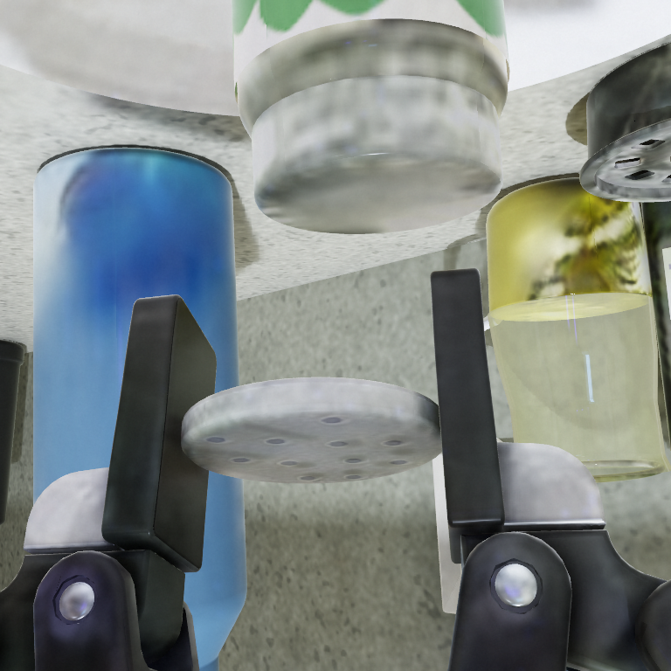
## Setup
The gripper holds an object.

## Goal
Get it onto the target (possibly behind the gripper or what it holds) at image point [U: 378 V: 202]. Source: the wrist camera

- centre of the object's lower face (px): (314, 421)
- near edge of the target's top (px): (382, 156)
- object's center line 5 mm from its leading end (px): (314, 454)
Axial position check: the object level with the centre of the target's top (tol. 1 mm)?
no
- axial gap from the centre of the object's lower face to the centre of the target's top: 35.8 mm
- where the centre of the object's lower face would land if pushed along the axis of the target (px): (302, 192)
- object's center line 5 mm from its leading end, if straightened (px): (315, 455)
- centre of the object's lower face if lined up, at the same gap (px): (392, 418)
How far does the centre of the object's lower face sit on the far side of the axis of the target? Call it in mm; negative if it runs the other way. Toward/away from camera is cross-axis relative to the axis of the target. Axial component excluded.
-7.3
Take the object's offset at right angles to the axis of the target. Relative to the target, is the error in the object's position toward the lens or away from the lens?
Toward the lens
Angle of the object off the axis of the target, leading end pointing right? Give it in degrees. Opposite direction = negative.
+0.9
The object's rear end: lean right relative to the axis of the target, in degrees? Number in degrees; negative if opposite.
-0.9
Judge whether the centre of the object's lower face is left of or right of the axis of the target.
left
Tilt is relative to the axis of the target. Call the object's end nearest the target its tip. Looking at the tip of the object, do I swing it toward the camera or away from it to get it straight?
Toward
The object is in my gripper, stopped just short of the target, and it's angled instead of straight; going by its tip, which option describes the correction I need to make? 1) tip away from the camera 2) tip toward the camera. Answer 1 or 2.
2
